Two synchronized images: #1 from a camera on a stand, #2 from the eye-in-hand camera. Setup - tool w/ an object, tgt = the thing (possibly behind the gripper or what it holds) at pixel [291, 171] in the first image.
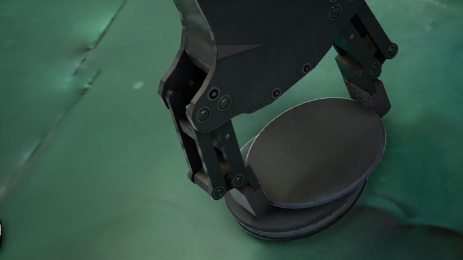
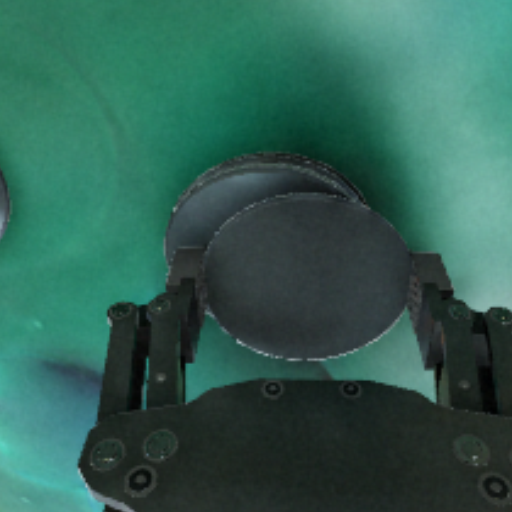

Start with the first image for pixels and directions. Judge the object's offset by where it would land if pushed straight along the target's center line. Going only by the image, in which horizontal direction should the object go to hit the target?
Leftward

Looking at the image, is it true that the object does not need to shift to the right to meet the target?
Yes

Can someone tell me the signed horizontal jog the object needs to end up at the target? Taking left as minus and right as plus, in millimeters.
-13 mm
